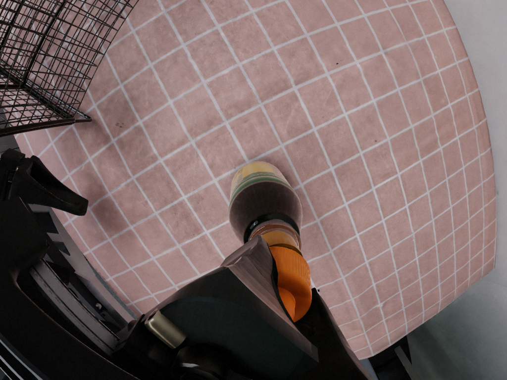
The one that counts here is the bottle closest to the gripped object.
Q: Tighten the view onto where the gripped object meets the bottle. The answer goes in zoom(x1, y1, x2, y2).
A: zoom(190, 200, 320, 330)
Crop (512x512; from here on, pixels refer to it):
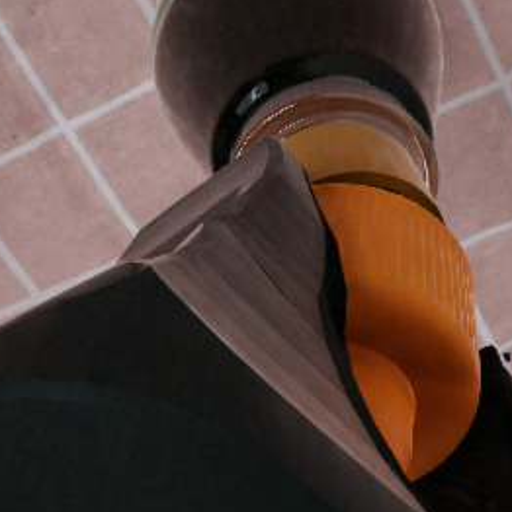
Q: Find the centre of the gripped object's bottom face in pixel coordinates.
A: (340, 297)
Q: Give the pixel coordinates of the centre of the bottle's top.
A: (352, 256)
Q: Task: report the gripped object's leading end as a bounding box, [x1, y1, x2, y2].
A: [208, 181, 474, 397]
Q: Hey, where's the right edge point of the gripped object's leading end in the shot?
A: (473, 275)
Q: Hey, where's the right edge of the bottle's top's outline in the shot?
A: (447, 231)
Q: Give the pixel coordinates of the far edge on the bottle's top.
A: (370, 330)
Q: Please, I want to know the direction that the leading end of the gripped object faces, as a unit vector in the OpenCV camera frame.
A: [0.12, -0.26, 0.96]
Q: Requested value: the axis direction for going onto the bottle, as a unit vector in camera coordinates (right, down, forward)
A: [-0.06, -0.28, 0.96]
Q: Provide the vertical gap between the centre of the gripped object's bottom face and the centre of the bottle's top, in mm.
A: 12.3
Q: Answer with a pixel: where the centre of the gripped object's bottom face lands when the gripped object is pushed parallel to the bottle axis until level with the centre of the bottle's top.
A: (327, 242)
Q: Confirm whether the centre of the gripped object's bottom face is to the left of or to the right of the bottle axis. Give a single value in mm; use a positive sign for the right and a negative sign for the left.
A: -2.6
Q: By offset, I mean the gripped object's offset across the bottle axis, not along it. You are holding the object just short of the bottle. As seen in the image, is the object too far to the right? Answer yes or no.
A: No
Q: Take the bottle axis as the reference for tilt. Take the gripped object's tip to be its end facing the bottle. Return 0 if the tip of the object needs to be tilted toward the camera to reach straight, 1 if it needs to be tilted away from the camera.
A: 0
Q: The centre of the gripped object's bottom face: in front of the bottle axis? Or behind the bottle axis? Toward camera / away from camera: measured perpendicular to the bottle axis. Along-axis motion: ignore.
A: in front
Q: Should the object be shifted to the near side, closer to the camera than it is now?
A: No
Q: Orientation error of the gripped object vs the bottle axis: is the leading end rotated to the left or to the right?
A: right
